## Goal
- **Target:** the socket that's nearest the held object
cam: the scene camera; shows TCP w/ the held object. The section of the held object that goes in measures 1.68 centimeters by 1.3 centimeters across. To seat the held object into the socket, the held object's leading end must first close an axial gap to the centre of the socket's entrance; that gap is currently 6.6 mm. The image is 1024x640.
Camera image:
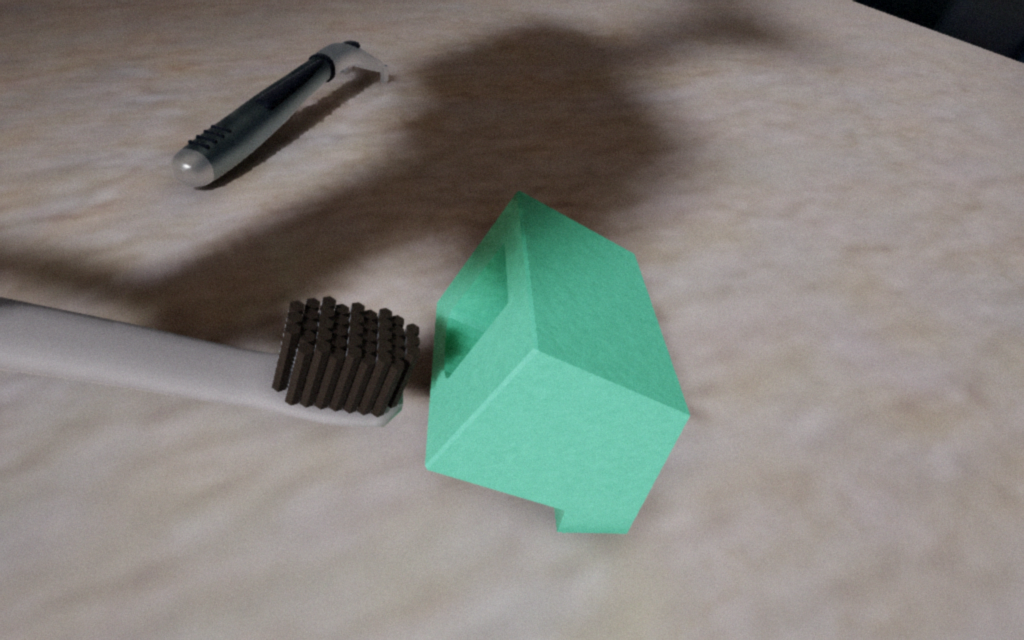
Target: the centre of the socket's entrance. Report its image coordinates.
[473, 311]
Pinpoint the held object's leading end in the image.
[412, 375]
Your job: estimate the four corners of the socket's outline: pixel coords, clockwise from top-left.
[504, 240], [508, 305], [443, 384], [446, 316]
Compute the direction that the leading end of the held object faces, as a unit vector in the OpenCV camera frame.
[0.91, 0.20, 0.37]
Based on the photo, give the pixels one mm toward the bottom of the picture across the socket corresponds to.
5.7
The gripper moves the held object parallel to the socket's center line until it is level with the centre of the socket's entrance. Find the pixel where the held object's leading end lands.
[448, 388]
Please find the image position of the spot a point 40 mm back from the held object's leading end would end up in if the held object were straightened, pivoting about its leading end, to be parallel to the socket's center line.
[147, 278]
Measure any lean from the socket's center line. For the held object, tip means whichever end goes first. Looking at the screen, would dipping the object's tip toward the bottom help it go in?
Yes
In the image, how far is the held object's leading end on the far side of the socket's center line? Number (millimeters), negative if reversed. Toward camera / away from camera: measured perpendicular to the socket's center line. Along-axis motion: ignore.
-2.6
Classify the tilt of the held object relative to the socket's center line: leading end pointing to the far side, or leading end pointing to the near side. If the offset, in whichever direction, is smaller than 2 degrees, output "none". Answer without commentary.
near side
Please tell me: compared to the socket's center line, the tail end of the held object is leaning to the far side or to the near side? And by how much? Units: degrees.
far side, 3 degrees
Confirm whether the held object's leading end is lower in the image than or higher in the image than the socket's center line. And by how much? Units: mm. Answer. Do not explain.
lower, 13.9 mm
